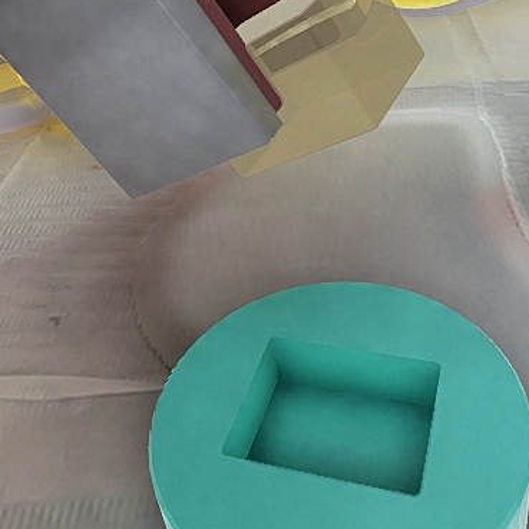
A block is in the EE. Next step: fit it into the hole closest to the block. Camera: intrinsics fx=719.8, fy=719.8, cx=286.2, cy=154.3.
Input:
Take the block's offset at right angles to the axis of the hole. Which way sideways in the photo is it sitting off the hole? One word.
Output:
right
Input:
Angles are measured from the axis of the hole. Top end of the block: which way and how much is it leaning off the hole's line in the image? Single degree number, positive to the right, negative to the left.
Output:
-27.9°
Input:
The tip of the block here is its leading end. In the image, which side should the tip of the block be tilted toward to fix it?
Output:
Left
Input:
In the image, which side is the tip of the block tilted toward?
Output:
Right
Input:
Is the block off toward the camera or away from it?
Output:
away
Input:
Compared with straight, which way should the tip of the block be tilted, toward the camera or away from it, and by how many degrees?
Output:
Away from the camera, 11.1°
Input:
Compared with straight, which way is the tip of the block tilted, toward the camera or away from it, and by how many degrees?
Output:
Toward the camera, 11.1°
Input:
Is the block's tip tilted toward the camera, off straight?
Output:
Yes.
